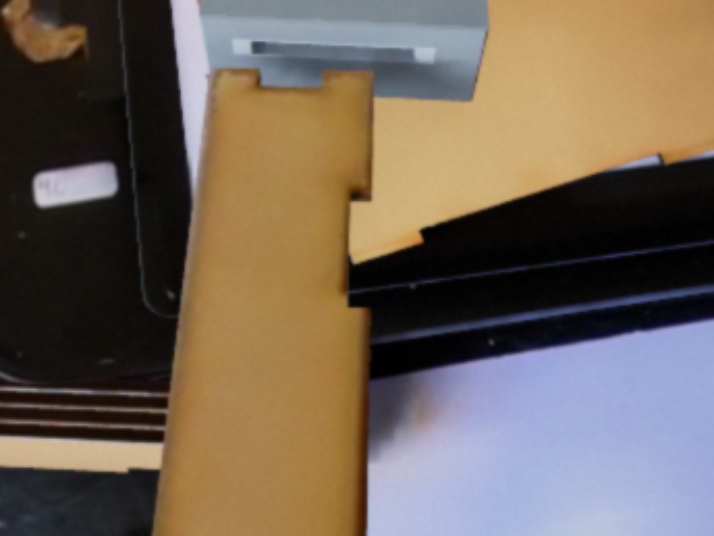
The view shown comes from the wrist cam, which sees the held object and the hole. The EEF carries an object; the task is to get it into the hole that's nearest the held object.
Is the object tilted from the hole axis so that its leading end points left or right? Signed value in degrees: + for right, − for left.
-1
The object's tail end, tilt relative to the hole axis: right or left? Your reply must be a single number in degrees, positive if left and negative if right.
-1
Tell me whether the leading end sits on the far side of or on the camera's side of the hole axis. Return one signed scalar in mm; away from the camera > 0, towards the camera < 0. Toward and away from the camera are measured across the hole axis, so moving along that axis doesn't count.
-0.7
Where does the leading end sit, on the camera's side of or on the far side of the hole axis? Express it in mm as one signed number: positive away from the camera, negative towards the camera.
-0.7
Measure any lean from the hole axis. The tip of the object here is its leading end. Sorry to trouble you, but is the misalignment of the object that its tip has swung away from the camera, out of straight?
No
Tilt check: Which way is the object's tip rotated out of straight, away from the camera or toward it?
The tip is rotated 5° toward the camera.
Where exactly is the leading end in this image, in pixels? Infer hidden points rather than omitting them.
(291, 73)
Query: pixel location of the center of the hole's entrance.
(332, 51)
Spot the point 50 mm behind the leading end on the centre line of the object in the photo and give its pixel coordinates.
(267, 416)
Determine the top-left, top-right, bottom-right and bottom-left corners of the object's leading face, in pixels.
(209, 67), (374, 70), (374, 79), (212, 76)
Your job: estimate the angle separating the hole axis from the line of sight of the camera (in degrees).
54°
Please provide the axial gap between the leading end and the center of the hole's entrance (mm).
5.4 mm
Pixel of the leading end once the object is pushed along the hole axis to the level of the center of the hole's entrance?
(294, 45)
